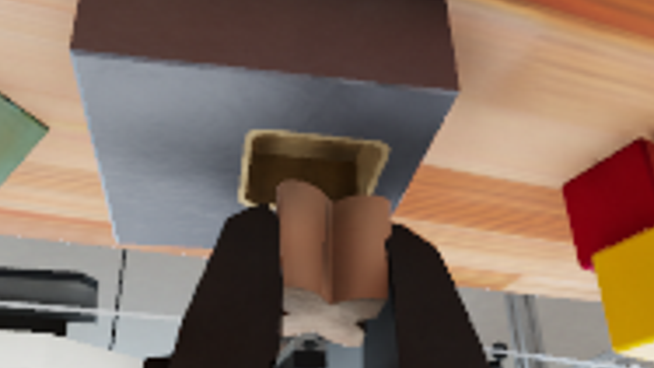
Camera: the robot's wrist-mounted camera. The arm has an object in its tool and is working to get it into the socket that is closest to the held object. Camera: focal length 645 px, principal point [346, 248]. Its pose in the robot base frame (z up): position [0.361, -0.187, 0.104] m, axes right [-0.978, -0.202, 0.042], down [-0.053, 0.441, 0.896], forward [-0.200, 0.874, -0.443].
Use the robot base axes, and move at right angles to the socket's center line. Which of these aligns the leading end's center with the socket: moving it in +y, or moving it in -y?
-y
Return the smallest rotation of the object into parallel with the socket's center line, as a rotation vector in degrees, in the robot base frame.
[-4, -3, 0]
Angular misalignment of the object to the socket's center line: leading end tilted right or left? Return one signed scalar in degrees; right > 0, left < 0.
2
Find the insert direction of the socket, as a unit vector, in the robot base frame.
[0.00, 0.00, -1.00]
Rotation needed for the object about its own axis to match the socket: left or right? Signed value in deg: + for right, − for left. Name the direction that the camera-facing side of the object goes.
-5
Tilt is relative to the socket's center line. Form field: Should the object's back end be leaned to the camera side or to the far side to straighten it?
The back end should be leaned 4° to the far side.
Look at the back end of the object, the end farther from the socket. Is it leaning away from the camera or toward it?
Toward it
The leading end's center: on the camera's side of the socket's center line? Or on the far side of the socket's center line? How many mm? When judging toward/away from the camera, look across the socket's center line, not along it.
Far side, 5 mm
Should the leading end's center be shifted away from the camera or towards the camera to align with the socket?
Towards
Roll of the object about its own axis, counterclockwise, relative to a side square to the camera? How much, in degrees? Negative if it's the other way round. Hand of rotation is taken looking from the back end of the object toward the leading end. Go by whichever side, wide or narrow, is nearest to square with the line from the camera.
-14
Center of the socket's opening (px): [311, 176]
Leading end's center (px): [324, 219]
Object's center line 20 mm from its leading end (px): [323, 299]
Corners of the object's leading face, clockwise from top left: [280, 177], [396, 196], [360, 255], [259, 240]
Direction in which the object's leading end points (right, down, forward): [0.00, -0.86, 0.51]
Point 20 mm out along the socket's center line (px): [313, 256]
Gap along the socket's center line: 8 mm
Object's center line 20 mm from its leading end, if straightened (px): [327, 302]
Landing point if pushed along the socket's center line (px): [323, 188]
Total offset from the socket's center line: 6 mm
